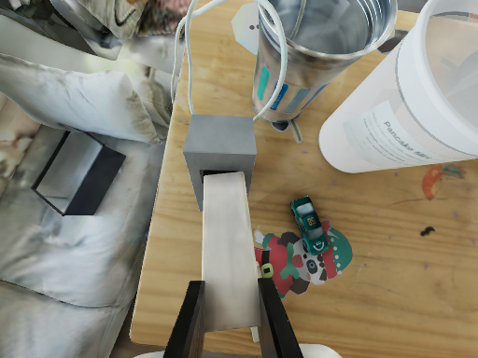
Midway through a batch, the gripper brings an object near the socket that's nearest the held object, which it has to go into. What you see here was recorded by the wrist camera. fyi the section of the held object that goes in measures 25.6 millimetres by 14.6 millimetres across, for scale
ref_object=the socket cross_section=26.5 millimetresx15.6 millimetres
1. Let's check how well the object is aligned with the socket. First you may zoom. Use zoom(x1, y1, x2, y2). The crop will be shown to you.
zoom(110, 98, 370, 358)
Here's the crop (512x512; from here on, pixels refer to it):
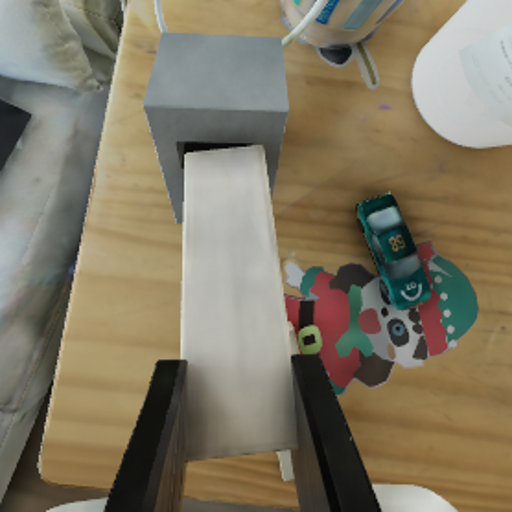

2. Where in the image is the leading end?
(226, 160)

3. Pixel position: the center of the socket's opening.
(216, 156)

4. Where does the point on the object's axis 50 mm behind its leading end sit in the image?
(236, 319)

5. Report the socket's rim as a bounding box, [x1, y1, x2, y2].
[175, 141, 254, 170]

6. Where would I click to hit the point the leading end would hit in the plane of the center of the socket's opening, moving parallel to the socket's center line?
(226, 151)

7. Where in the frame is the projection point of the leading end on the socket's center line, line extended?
(215, 164)

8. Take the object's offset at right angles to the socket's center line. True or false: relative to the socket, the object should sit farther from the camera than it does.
True

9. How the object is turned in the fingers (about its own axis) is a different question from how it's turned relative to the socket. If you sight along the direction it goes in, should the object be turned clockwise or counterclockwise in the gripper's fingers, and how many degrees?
Clockwise, 5.4 degrees

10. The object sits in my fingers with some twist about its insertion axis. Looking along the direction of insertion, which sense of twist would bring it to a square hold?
Clockwise

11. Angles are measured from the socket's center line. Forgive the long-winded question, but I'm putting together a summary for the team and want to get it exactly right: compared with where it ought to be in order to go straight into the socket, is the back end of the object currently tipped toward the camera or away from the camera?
Away

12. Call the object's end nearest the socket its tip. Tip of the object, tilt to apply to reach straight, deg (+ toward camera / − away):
-2.9°

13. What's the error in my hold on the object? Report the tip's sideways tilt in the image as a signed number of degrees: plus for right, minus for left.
-5.1°

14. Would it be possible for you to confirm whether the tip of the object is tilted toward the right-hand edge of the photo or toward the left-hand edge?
It is tilted toward the left-hand edge.

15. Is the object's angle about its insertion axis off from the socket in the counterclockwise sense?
Yes.

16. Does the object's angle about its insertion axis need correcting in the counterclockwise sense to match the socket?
No.
